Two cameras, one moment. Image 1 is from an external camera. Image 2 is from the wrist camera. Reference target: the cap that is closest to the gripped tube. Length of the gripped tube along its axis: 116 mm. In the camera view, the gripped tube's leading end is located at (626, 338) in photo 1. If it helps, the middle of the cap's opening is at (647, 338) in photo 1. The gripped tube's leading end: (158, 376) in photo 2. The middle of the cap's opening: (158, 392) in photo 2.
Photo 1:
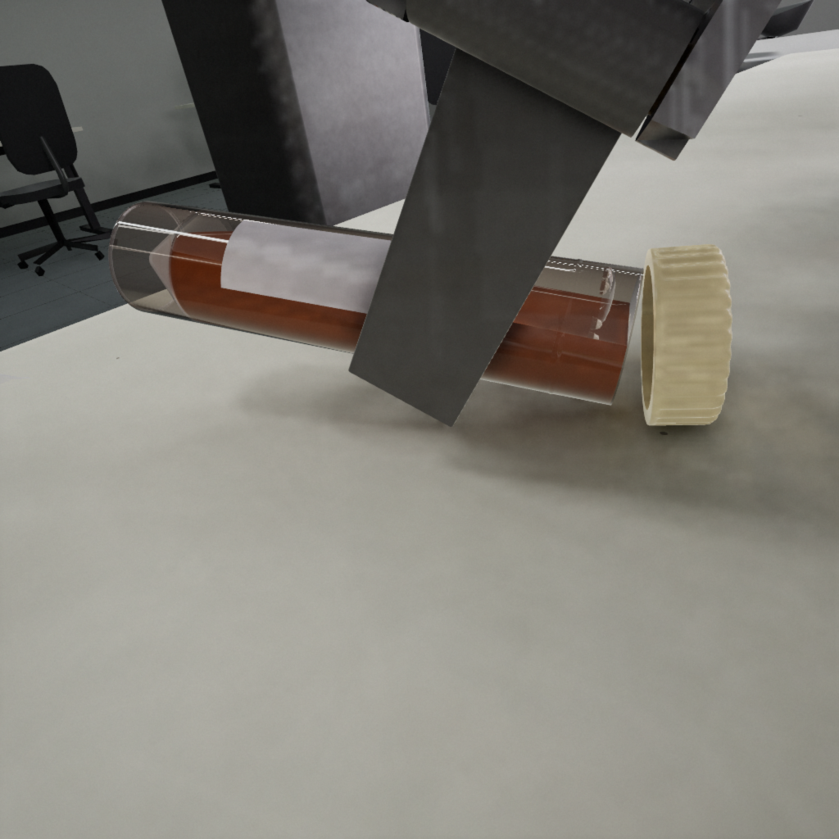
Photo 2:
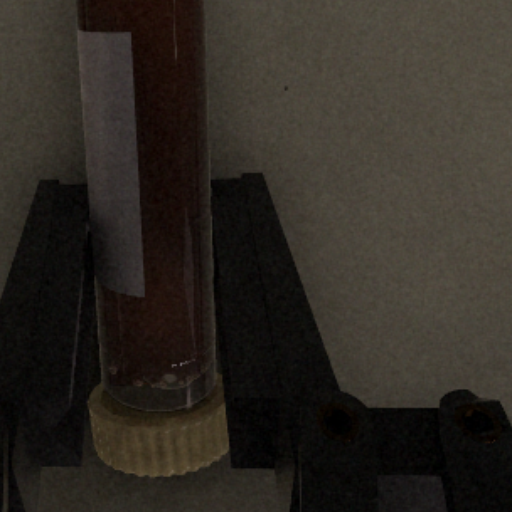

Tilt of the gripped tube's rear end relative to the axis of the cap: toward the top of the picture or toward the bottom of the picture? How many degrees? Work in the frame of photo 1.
up, 13 deg

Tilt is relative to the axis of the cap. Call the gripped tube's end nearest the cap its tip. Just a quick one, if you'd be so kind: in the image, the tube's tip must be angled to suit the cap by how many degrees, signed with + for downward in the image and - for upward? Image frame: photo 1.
-13°

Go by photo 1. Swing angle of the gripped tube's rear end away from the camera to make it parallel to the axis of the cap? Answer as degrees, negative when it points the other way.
1
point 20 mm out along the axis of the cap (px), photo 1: (544, 342)
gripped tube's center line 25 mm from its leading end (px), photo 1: (504, 317)
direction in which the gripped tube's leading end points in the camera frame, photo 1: [0.94, 0.22, -0.25]
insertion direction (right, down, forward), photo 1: [0.95, 0.00, -0.30]
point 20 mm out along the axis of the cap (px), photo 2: (147, 310)
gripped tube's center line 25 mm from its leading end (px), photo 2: (153, 281)
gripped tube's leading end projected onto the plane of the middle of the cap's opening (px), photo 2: (160, 391)
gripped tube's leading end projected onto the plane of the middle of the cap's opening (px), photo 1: (647, 337)
